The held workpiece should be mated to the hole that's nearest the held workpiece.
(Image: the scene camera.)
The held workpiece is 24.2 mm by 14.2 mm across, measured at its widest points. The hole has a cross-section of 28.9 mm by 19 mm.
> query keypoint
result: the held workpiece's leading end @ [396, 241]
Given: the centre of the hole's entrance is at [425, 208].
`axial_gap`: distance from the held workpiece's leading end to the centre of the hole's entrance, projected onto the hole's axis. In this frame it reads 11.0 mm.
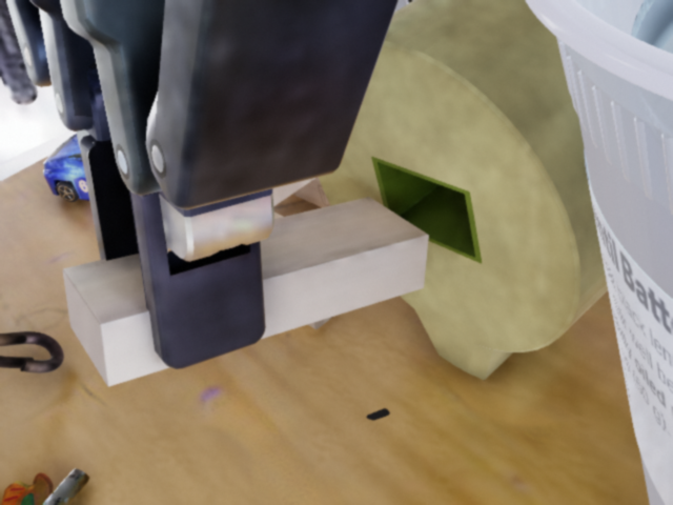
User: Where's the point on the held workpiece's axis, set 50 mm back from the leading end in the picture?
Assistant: [205, 293]
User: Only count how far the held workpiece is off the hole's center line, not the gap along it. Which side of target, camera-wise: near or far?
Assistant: Far.
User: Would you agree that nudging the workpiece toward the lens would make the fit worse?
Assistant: No
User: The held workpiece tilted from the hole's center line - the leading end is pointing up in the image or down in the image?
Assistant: Down
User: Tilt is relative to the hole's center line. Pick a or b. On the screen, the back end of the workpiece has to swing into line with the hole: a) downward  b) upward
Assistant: a
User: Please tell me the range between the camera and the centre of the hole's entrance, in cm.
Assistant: 20.3 cm
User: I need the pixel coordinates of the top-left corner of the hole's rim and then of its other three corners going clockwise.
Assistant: [377, 161], [464, 193], [475, 257], [391, 221]
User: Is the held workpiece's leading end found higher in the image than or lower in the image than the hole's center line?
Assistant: Lower
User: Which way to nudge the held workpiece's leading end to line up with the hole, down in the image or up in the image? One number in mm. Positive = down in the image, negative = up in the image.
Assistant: -2
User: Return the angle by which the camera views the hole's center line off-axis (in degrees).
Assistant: 58.1 degrees
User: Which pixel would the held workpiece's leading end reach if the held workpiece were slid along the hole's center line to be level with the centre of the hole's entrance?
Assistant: [426, 216]
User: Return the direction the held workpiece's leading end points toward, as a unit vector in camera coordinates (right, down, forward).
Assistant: [0.84, -0.23, 0.49]
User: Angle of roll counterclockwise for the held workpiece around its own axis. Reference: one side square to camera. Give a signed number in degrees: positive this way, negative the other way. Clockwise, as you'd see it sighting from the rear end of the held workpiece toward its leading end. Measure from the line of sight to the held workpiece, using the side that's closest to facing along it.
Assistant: -32.8
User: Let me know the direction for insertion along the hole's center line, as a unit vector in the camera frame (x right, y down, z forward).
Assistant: [0.72, -0.55, 0.42]
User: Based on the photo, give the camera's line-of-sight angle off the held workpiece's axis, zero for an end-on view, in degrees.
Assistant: 56.7 degrees
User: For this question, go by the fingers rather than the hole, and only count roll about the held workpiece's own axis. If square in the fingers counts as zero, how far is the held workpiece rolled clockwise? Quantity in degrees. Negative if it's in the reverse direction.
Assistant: +1.6
